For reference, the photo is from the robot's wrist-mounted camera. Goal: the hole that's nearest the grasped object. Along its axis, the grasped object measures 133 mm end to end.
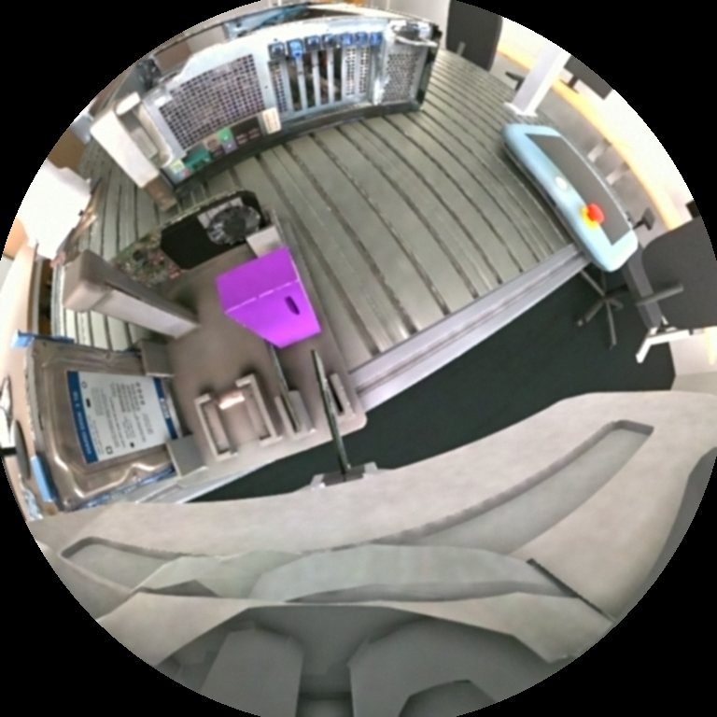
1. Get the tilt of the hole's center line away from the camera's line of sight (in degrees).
69

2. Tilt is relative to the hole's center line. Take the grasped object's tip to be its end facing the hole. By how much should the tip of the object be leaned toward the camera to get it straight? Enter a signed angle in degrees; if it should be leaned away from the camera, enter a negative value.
2°

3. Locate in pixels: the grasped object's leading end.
(316, 354)

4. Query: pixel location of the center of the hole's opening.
(292, 307)

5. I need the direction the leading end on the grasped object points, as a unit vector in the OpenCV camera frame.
[-0.25, -0.96, 0.13]

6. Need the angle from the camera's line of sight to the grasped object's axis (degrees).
79

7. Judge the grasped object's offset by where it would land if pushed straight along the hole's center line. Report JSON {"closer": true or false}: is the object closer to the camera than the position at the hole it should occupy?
{"closer": true}

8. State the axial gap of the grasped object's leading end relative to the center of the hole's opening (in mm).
30.7

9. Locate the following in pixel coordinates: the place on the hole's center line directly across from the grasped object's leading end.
(311, 357)

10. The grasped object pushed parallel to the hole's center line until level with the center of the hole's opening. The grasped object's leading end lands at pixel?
(296, 303)
